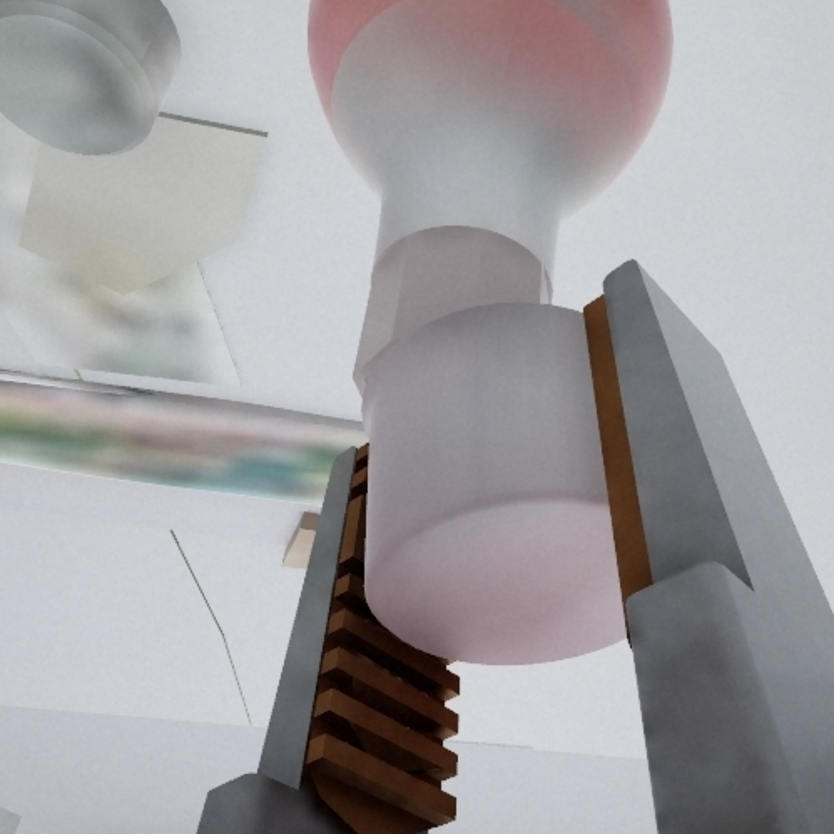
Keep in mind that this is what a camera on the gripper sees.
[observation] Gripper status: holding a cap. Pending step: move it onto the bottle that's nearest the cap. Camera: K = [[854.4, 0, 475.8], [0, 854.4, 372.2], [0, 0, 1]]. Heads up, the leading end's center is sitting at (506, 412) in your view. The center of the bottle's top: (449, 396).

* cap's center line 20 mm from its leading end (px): (525, 572)
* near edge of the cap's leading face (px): (518, 301)
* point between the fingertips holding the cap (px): (514, 412)
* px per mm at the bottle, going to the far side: 4.7
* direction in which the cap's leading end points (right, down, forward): [-0.06, -0.71, 0.70]
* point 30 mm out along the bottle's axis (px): (421, 631)
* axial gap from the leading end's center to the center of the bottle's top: 8.4 mm
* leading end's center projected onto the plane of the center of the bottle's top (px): (511, 352)
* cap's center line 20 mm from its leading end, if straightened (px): (495, 584)

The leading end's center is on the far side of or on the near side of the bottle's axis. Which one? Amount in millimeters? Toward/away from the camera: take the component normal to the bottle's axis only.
near side, 9.9 mm

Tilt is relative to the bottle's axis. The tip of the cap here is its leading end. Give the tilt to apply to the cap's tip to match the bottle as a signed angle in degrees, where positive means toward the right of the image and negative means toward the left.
+7°

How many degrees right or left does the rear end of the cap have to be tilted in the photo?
7° left.

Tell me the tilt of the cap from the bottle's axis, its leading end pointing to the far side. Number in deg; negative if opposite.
8
